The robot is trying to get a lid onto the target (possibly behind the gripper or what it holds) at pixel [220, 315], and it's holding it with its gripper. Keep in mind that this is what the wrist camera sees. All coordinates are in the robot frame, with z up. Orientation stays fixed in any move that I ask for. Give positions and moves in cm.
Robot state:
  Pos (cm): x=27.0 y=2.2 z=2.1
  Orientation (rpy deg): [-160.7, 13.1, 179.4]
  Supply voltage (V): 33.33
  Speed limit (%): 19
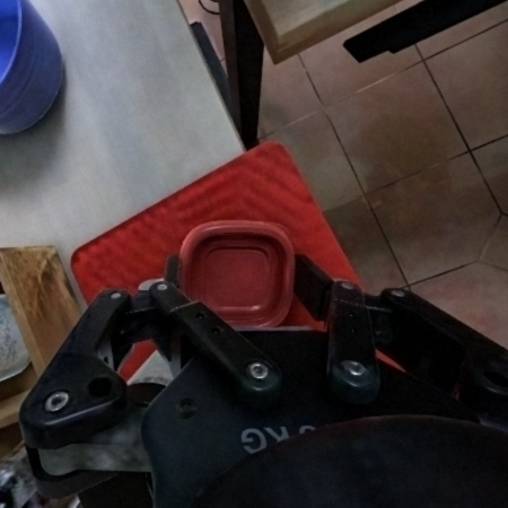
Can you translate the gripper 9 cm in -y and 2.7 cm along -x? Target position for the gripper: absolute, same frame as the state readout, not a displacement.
x=24.3 y=-6.8 z=2.1
